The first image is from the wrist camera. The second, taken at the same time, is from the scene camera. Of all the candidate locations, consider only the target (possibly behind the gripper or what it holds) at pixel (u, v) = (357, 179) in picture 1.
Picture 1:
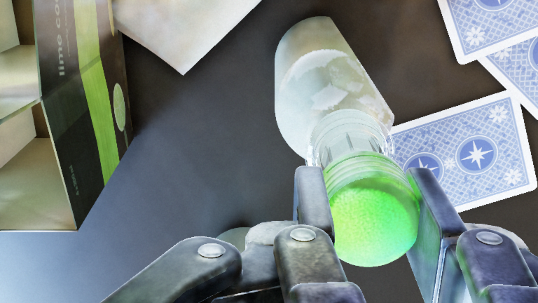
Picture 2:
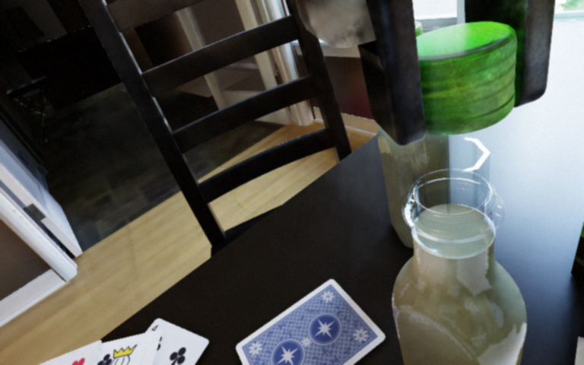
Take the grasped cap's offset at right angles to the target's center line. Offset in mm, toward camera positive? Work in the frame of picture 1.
2.0 mm
